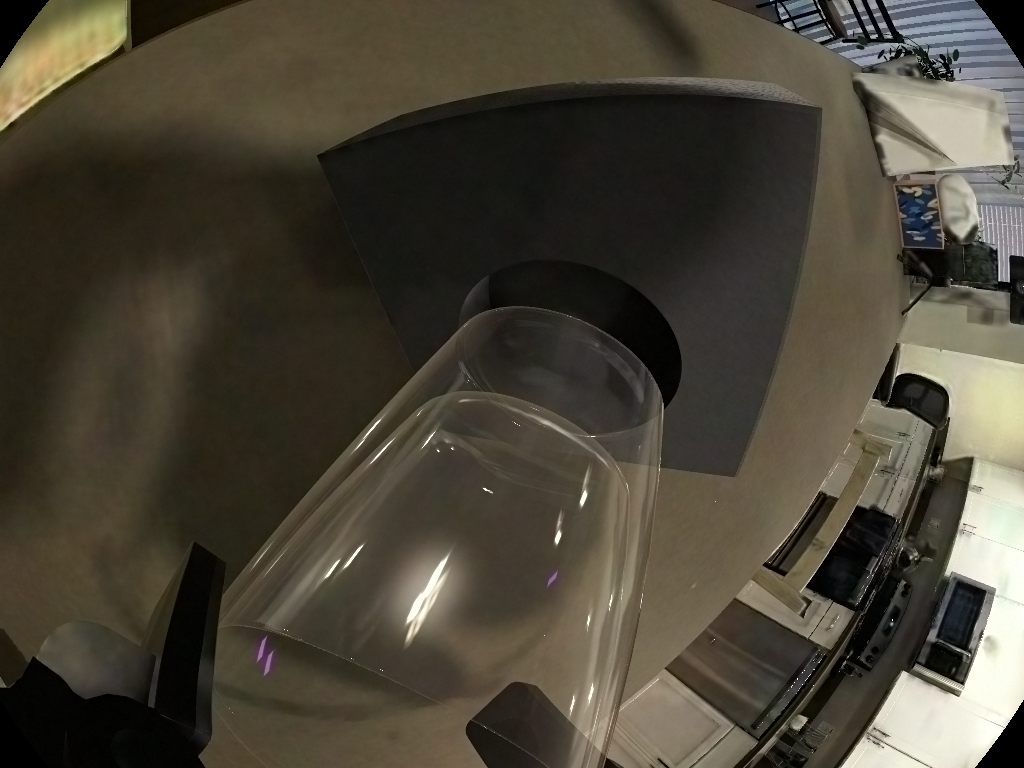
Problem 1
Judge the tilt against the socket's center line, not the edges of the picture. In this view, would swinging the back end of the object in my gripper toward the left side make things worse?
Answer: Yes
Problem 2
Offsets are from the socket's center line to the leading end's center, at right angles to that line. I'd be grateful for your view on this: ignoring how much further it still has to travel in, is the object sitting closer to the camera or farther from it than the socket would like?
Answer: closer
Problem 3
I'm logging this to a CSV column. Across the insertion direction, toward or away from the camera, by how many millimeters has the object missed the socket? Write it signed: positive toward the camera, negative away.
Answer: 3.1
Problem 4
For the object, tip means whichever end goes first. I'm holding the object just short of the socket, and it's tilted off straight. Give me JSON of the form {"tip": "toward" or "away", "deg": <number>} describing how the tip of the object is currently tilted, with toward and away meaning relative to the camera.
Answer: {"tip": "toward", "deg": 8}
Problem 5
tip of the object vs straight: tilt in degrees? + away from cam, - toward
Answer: -8°
